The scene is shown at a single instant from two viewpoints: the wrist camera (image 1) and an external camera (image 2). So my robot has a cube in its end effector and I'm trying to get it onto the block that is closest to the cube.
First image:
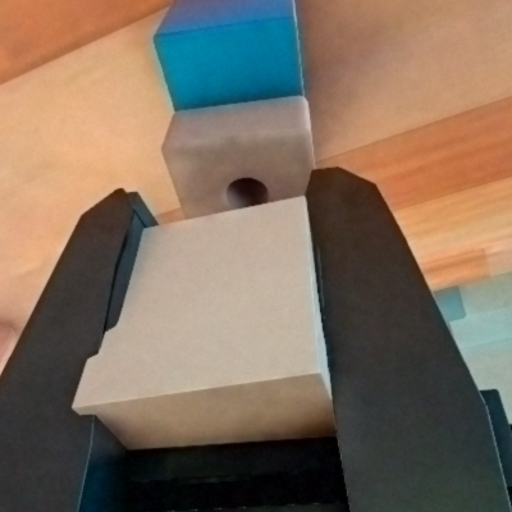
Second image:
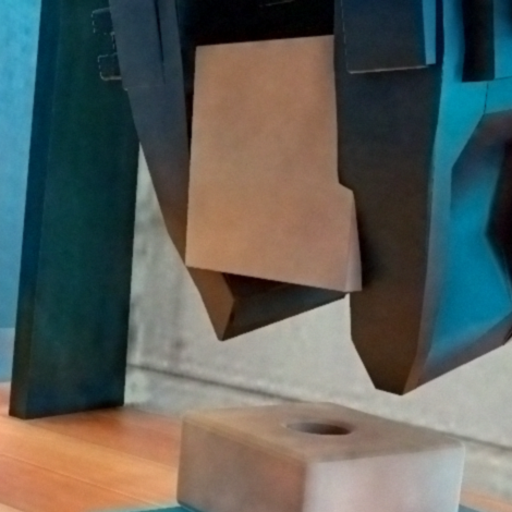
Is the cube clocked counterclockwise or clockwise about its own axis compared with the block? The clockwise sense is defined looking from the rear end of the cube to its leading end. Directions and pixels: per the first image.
Counterclockwise
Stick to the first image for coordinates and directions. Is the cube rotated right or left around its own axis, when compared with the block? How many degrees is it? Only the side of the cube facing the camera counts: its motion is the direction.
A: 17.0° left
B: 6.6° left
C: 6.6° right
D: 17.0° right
B
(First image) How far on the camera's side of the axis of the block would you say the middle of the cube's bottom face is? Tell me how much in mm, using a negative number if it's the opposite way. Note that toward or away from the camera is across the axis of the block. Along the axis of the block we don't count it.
-0.2
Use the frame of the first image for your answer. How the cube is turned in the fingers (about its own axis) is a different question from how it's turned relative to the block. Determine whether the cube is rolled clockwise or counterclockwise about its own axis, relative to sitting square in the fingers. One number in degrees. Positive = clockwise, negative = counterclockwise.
-6.0
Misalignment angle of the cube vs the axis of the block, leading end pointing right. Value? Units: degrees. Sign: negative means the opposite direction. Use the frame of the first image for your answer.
-1.0
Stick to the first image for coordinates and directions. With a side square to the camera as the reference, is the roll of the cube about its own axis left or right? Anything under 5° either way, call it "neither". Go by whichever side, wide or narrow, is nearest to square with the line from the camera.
Left
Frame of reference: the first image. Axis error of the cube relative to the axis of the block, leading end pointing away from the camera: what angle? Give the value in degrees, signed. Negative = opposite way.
-1.2
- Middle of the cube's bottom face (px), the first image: (240, 270)
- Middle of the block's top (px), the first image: (246, 194)
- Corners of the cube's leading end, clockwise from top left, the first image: (127, 231), (304, 194), (336, 304), (192, 327)
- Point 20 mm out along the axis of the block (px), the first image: (240, 266)
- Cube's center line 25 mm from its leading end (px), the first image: (232, 414)
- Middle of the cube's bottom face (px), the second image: (334, 276)
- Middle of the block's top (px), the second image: (321, 425)
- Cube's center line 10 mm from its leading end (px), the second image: (340, 201)
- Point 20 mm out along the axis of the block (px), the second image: (334, 282)
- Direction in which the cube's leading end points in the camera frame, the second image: [-0.06, 0.97, 0.23]
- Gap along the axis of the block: 20.9 mm
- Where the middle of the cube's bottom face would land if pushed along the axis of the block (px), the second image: (320, 425)
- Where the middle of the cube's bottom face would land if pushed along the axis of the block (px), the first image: (246, 195)
